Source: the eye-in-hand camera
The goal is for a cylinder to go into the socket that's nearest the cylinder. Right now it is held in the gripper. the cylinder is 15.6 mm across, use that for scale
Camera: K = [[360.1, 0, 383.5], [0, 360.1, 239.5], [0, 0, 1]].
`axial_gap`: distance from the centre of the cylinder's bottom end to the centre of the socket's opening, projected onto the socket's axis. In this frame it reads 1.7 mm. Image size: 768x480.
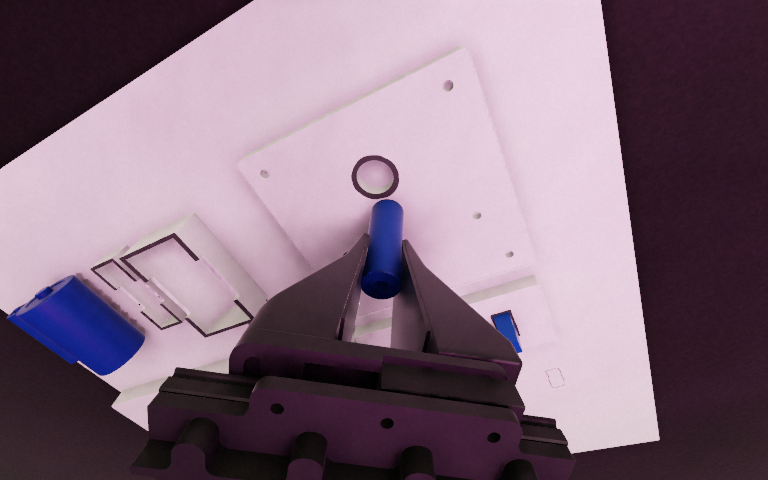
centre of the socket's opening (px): [374, 177]
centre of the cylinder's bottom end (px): [387, 212]
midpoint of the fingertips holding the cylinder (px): [385, 249]
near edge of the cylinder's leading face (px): [389, 198]
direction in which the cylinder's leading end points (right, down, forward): [0.06, -0.62, 0.78]
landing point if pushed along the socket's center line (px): [387, 210]
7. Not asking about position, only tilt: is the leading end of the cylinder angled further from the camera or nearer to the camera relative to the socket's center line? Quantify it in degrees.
nearer, 4°
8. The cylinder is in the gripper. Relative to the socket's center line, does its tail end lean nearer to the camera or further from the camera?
further
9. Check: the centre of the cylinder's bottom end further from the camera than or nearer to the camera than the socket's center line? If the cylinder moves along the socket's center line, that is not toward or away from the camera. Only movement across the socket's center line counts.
further
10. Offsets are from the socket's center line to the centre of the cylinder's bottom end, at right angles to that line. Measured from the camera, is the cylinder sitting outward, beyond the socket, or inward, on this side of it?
Outward
